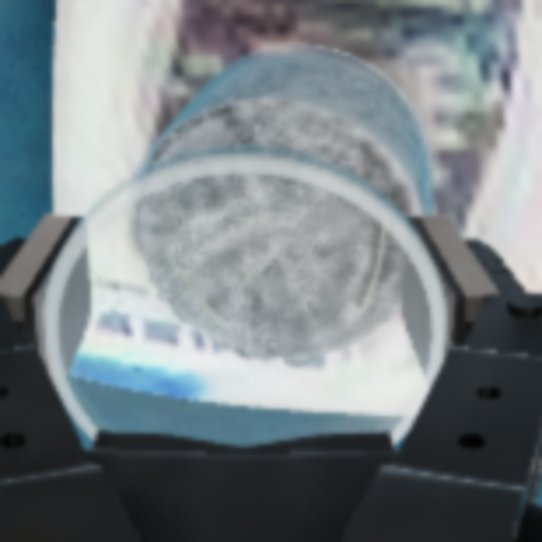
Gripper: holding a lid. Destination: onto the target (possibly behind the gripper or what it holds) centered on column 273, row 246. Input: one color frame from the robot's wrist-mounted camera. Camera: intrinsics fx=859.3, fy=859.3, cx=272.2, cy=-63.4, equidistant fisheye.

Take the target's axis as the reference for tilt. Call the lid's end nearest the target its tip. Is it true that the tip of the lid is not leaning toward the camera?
Yes
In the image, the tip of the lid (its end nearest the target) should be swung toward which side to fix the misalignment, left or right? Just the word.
right
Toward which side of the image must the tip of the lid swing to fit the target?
Right
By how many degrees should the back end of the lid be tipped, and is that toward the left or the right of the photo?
9°, toward the left.
